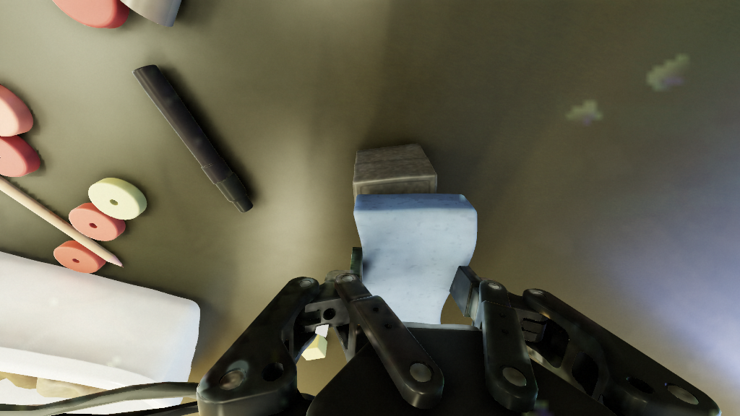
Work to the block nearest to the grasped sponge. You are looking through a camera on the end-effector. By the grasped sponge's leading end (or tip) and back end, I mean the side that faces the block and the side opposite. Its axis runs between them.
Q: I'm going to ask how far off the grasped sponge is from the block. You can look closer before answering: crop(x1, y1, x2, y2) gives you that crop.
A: crop(310, 110, 540, 340)
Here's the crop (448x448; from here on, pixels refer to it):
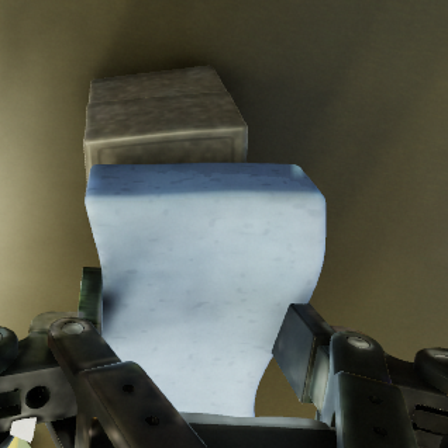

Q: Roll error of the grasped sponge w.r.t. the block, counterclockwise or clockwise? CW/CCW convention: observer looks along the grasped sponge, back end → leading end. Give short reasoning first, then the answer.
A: Across its leading end, its midline runs from x=86, y=292 to x=272, y=300
Matched to the block, that would run from x=86, y=303 to x=275, y=289
So it's rolled about 9° clockwise
Answer: Clockwise

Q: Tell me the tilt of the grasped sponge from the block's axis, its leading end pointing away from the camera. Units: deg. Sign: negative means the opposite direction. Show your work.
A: Leading end at x=180, y=296
20 mm back along its center line: x=187, y=340
If it were straight, that would be at x=187, y=342
The difference has a component of 2.1 px towards the camera
At about 2.01 px/mm, that's 2.1 / 2.01 = 1.0 mm
Its back end leans asin(1.0 / 20) = 3° that way, so its leading end points away from the camera
Answer: 3
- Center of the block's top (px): x=171, y=283
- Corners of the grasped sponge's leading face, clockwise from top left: x=92, y=152, x=316, y=164, x=242, y=398, x=81, y=393
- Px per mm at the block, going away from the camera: 1.9
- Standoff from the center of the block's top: 7.2 mm
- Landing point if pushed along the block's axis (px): x=177, y=282
